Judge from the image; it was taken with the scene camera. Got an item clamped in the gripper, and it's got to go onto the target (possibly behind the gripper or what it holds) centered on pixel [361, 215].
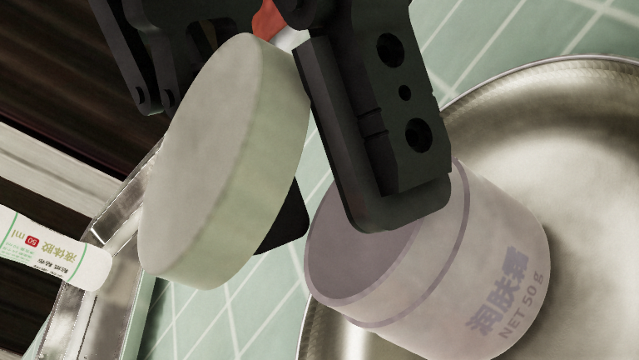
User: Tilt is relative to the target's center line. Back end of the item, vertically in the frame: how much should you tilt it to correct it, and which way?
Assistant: 5.5°, up
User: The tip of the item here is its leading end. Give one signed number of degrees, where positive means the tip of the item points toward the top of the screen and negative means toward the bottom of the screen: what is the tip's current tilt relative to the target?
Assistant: 5.5
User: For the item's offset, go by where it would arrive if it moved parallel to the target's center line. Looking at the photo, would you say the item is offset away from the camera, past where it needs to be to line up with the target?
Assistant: No
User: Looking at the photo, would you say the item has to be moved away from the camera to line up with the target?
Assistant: Yes
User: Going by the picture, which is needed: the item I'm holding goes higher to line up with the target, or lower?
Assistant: higher
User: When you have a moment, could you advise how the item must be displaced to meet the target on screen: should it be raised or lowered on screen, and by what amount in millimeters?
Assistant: Raised, 4 mm
